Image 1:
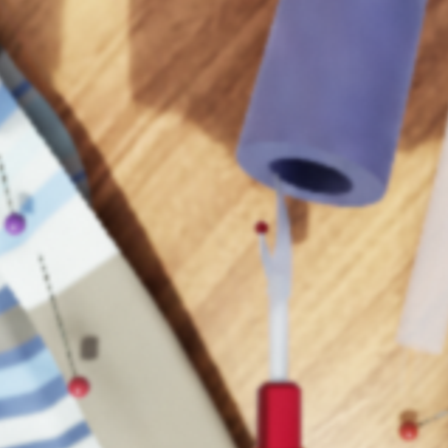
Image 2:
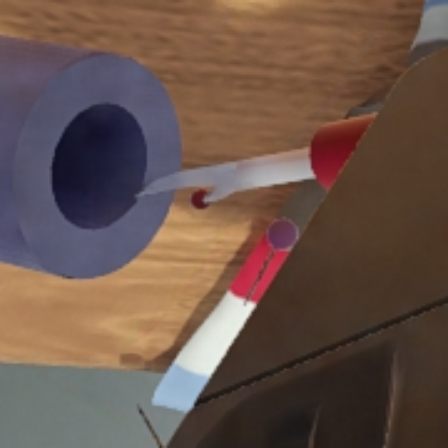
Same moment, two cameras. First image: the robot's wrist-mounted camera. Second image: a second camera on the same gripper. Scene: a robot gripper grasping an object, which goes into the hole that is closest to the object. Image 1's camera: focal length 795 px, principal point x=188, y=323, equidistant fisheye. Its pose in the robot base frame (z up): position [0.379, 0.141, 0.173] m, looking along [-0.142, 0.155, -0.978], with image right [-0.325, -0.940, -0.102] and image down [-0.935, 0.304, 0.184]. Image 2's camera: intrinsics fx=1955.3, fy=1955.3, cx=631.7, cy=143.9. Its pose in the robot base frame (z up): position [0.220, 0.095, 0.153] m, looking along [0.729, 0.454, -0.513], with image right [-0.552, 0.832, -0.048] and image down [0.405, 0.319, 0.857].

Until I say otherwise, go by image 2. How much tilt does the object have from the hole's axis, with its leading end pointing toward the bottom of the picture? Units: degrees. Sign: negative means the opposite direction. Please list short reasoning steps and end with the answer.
Leading end at x=133, y=193
20 mm back along its center line: x=270, y=168
If it were straight, that would be at x=299, y=227
The difference has a component of 52.0 px toward the top of the picture
At about 11.52 px/mm, that's 52.0 / 11.52 = 4.5 mm
Its back end leans asin(4.5 / 20) = 13° that way, so its leading end points toward the bottom of the picture
Answer: 13
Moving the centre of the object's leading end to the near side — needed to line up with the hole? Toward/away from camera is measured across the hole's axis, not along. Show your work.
Image 2: leading end at x=133, y=193, hole at x=101, y=167
Image 1: leading end at x=277, y=172, hole at x=310, y=176
Let g be the gap along the axis, d the offset away from image 2's camera, and s the offset downward in image 2
s ≈ 1.8 mm
In image 2 it looks 3.3 mm out along the axis: 0.71 g + 0.71 d = 3.3
In image 1 it looks -4.4 mm across the axis (right is positive): -0.95 d - 0.3 s = -4.4
Solving: g = 0.6 mm, d = 4.1 mm
Answer: Yes
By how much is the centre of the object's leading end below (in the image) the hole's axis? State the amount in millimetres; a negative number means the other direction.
1.8
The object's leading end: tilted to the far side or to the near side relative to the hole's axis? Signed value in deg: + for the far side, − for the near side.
13
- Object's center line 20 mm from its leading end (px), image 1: x=280, y=322
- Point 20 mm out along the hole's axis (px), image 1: x=272, y=319
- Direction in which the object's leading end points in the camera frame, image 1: [-0.01, -1.00, 0.01]
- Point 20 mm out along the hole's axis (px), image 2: x=267, y=200
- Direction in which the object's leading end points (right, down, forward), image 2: [-0.75, 0.12, 0.65]
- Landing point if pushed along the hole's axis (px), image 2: x=127, y=192
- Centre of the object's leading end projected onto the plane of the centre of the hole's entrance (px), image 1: x=279, y=167
